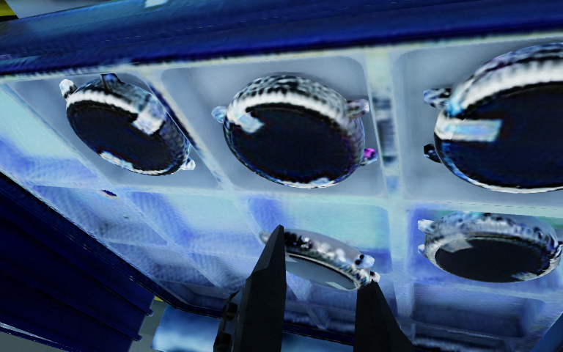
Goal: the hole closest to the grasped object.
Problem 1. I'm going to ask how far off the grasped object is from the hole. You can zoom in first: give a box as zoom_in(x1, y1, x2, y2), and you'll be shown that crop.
zoom_in(160, 90, 420, 350)
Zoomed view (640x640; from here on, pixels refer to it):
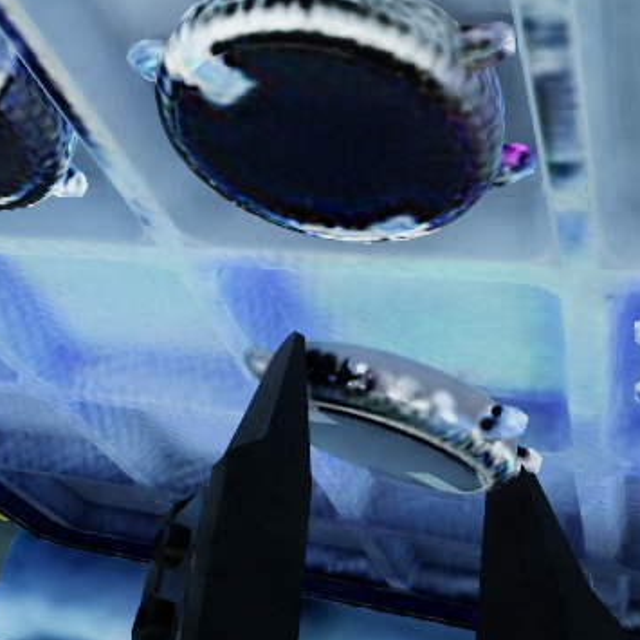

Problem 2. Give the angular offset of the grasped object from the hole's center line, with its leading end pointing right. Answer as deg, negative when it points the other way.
6

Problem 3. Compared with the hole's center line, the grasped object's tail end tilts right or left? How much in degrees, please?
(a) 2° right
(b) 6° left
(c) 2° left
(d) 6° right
b

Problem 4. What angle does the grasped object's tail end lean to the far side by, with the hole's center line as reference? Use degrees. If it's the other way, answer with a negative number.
8

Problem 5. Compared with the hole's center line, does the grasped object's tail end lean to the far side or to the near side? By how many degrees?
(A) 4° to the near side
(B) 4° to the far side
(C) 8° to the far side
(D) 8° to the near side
C

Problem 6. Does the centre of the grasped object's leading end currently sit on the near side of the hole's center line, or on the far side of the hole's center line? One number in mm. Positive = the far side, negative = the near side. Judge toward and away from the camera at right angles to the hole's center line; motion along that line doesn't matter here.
-0.7

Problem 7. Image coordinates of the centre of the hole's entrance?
[402, 368]

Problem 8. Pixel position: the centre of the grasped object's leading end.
[398, 384]

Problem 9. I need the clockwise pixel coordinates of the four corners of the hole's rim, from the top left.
[198, 263], [562, 288], [576, 458], [296, 421]

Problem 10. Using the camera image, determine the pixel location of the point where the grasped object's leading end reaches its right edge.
[513, 423]

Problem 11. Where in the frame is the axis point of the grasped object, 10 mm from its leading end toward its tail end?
[381, 438]

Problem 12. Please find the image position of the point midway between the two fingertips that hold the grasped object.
[396, 395]

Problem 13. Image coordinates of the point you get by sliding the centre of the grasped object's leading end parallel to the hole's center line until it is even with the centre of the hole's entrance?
[401, 366]
